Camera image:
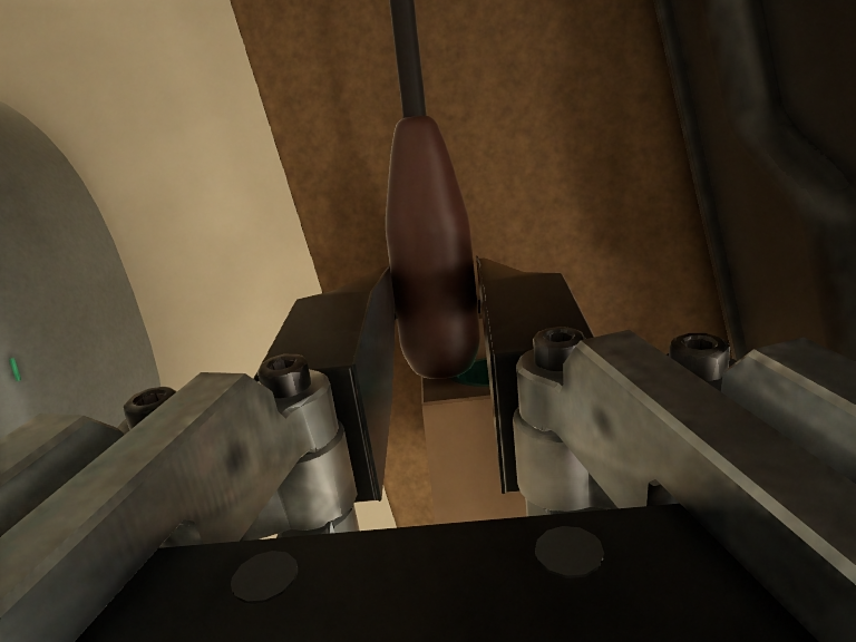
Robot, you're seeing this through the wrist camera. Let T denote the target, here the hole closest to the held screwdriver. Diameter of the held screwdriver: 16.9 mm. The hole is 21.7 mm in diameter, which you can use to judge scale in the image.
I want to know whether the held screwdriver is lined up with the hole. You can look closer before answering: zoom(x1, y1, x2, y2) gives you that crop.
zoom(310, 40, 680, 410)
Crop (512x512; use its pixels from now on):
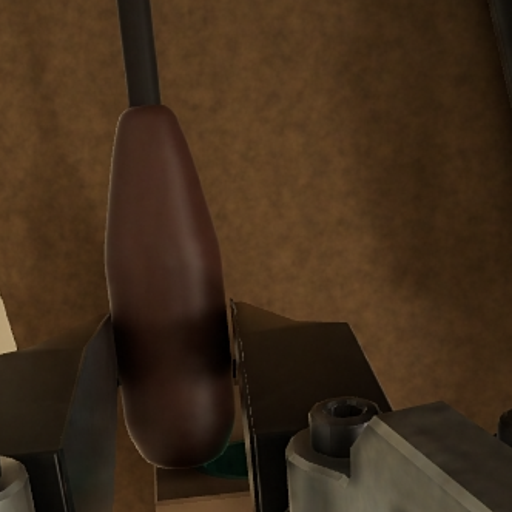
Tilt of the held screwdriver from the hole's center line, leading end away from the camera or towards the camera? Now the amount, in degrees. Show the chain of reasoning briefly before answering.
If it were straight, the held screwdriver would be seen about 75° from end-on
It's seen about 72° from end-on
Its rear end leans 75 - 72 = 3° towards the camera, so its leading end points away from the camera
Final answer: Away, 3°
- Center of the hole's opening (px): (274, 455)
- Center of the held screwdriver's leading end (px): (185, 458)
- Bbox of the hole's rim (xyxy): [202, 437, 347, 476]
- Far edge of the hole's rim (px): (268, 438)
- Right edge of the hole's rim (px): (346, 449)
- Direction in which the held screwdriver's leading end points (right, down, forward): [0.11, 0.97, 0.24]
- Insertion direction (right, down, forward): [0.11, 0.98, 0.17]
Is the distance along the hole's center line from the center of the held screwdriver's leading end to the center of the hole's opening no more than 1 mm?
Yes
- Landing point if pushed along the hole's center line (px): (185, 461)
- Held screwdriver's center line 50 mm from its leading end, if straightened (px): (149, 122)
